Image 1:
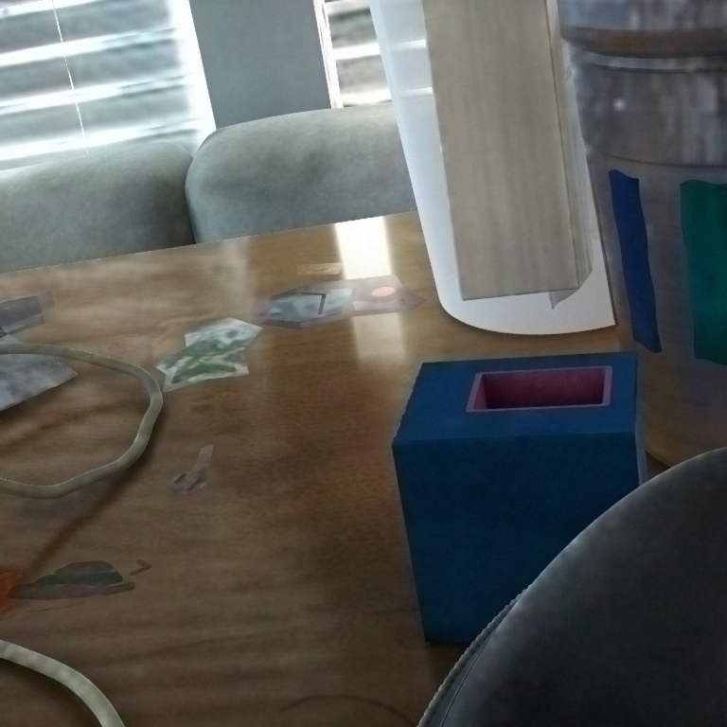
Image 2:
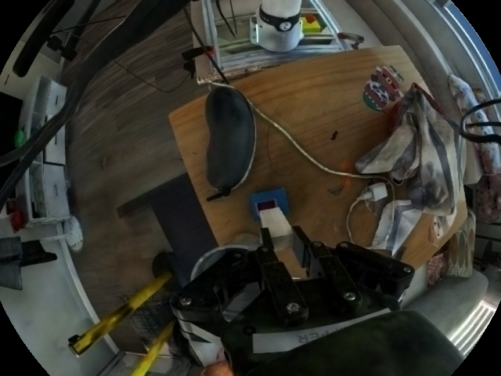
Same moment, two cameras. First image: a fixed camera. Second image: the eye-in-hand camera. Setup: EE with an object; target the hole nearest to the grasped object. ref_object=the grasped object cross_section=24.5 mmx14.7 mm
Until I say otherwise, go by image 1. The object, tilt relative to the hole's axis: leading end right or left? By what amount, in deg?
right, 0.7°
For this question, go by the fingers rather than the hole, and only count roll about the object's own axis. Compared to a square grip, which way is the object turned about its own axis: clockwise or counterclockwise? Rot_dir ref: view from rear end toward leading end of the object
counterclockwise
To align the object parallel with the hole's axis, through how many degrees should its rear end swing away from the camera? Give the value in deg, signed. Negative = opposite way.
-14.1
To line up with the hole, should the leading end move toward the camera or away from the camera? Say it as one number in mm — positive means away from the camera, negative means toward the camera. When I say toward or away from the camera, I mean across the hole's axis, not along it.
-7.9
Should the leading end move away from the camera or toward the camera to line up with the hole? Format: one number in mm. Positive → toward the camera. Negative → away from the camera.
7.9
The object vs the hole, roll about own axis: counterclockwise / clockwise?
clockwise
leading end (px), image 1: (525, 289)
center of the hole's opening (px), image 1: (540, 388)
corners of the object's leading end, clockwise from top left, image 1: (460, 301), (475, 290), (589, 277), (580, 289)
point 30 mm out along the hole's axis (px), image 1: (524, 252)
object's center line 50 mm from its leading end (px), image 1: (494, 41)
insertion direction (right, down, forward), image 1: [0.16, 0.90, 0.41]
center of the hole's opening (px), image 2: (266, 207)
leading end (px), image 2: (270, 214)
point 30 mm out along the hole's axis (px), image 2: (267, 209)
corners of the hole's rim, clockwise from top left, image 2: (256, 203), (275, 199), (277, 211), (258, 215)
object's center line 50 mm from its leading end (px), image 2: (276, 231)
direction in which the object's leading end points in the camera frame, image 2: [-0.04, -0.20, 0.98]
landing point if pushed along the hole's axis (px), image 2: (269, 212)
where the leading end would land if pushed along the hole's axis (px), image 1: (535, 372)
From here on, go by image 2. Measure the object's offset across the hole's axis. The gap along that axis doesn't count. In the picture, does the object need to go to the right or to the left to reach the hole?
It needs to go to the left.
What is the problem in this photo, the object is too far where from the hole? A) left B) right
B
